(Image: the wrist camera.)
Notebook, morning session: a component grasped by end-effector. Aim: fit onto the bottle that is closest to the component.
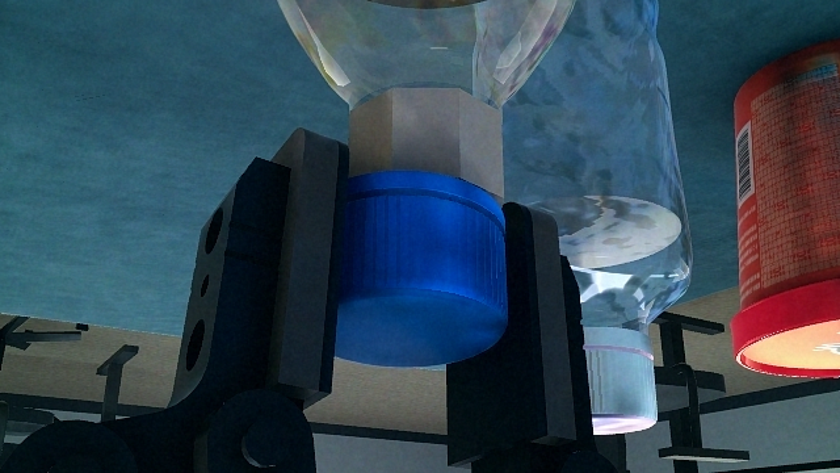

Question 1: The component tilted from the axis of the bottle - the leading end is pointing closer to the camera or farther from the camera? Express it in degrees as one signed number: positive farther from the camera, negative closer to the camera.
8

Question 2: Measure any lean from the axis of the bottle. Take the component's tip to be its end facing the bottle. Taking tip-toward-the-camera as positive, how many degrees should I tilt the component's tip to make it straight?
8 degrees

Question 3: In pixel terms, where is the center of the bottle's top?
(424, 210)

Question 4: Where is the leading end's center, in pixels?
(403, 225)

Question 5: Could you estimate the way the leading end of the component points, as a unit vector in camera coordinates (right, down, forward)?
[0.00, -0.87, 0.49]

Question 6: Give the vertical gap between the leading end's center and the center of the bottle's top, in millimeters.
2.5

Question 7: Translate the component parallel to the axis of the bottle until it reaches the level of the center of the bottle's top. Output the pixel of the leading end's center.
(404, 209)
